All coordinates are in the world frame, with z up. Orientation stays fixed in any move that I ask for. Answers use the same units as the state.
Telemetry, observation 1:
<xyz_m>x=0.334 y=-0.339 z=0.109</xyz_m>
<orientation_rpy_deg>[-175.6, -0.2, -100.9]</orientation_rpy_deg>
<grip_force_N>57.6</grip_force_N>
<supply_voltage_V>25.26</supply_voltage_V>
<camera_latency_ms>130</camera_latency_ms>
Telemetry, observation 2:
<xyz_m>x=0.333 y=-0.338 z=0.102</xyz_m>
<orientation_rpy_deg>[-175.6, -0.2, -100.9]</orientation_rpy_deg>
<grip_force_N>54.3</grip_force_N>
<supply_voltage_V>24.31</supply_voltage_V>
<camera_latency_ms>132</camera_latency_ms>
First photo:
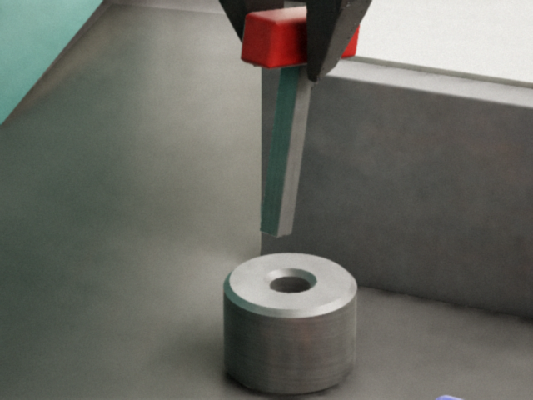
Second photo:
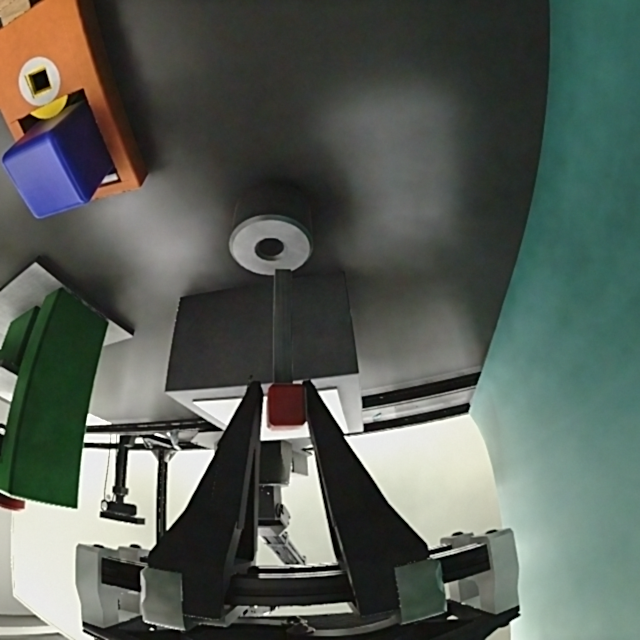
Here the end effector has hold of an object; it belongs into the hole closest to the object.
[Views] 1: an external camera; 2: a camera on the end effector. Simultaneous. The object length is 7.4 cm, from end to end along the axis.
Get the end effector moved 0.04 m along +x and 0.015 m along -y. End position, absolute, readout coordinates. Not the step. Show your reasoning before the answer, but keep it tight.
Now at x=0.333 y=-0.338 z=0.102
Move by x=0.040 y=-0.015 z=0.000
x: 0.333 + 0.040 = 0.373
y: -0.338 - 0.015 = -0.353
z: 0.102 + 0.000 = 0.102
=> x=0.373 y=-0.353 z=0.102
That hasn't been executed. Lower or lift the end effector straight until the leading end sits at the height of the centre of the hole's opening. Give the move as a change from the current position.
x=0.000 y=0.000 z=-0.016
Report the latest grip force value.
54.3 N
